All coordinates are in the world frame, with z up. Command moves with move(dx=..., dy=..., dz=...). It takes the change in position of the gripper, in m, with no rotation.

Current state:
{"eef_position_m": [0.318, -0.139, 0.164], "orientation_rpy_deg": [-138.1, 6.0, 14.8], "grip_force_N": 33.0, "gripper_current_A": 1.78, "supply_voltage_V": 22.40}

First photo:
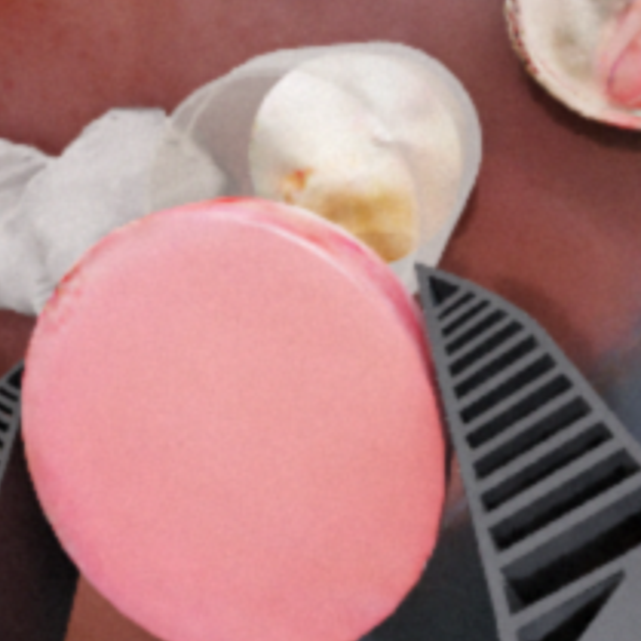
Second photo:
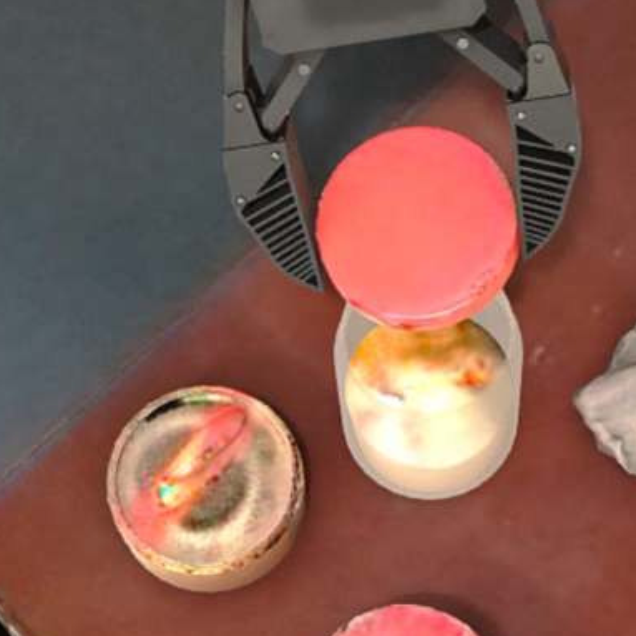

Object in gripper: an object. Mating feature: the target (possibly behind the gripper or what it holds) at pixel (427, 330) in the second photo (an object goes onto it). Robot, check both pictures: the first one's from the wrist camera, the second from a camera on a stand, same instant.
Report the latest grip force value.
33.0 N
